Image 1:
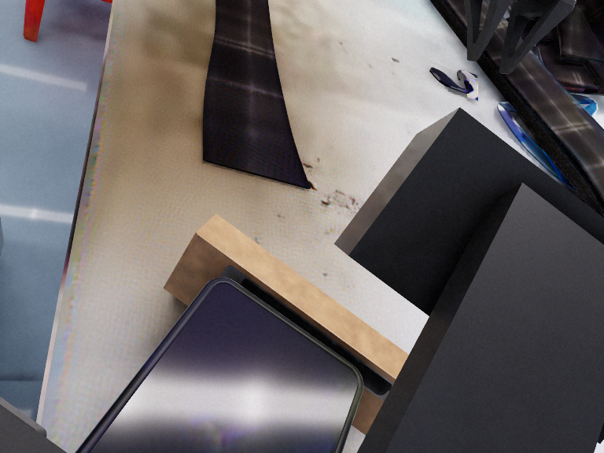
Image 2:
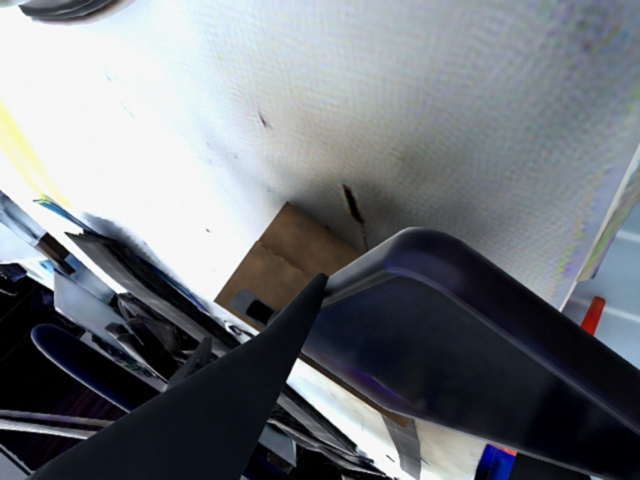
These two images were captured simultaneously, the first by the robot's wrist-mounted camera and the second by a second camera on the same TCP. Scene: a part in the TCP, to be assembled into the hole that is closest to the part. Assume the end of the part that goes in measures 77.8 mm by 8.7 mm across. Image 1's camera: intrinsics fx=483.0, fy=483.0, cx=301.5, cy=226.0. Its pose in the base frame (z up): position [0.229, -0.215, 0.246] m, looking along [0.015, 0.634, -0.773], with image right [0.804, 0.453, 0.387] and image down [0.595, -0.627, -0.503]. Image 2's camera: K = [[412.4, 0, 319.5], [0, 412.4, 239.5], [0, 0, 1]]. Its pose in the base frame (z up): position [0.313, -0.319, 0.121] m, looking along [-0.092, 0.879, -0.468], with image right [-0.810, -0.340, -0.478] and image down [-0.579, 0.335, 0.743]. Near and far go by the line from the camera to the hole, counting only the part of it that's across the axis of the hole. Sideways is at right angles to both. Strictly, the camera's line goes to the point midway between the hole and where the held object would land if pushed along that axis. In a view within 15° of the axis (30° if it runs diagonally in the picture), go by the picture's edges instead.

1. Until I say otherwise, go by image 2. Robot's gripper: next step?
Swing the part's back end 6 degrees left and 11 degrees down in the image, pivoting on its leading end. Move the part 9.0 mm left and 6.7 mm up in the image. Then guide it straight in.
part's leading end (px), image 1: x=290, y=326
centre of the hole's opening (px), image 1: x=313, y=338
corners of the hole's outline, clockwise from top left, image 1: x=244, y=277, x=394, y=386, x=380, y=397, x=234, y=290
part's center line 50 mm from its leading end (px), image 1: x=234, y=430
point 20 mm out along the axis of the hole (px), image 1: x=299, y=369
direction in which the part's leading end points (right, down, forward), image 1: [0.37, -0.58, 0.73]
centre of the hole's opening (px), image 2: x=312, y=347
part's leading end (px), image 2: x=330, y=361
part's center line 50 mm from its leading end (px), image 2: x=364, y=363
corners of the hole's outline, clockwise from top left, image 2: x=254, y=297, x=377, y=380, x=368, y=396, x=244, y=313
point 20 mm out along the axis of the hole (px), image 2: x=318, y=356
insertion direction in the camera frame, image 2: [-0.16, 0.06, 0.99]
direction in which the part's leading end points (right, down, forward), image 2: [-0.25, 0.26, 0.93]
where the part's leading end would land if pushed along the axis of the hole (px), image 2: x=329, y=360
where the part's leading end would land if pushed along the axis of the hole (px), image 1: x=292, y=322

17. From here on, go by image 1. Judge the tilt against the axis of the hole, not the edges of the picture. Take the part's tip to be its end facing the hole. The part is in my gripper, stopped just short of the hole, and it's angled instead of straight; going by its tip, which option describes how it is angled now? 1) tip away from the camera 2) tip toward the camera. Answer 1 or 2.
2

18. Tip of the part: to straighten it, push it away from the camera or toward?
Away
